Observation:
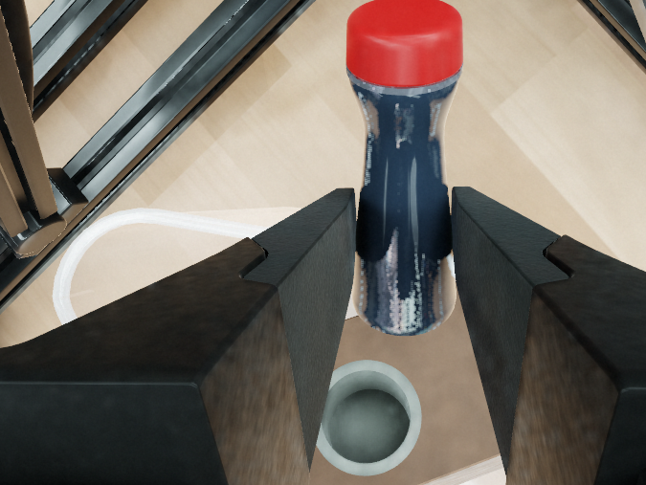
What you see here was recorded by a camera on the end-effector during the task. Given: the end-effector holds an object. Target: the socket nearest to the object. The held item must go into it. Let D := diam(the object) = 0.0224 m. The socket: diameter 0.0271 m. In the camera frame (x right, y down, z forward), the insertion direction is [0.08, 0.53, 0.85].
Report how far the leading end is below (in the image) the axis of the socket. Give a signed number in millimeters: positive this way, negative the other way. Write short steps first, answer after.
Leading end at [403, 297], socket at [365, 415]
Gap along the axis ≈ 67.1 mm
Pushed straight in, it lands at [407, 381]
Its miss has a component of 32.5 px up in the image
Scale that way ≈ 3.34 px/mm
Offset = 32.5 / 3.34 = 9.7 mm
Final answer: -9.7

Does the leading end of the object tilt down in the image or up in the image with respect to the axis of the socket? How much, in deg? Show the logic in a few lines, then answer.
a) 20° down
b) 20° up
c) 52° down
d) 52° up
Leading end at [403, 297]
50 mm back along its center line: [403, 89]
If it were straight, that would be at [397, 164]
The difference has a component of 86.7 px up in the image
At about 5.02 px/mm, that's 86.7 / 5.02 = 17.3 mm
Its rear end leans asin(17.3 / 50) = 20° that way, so its leading end points down in the image
Final answer: a

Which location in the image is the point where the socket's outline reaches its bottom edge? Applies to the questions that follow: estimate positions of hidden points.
[365, 463]

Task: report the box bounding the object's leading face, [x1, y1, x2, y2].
[352, 261, 455, 338]

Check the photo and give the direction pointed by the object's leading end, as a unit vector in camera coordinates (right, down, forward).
[0.04, 0.79, 0.61]

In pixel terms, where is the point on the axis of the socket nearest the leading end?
[343, 342]

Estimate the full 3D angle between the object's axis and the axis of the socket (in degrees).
20
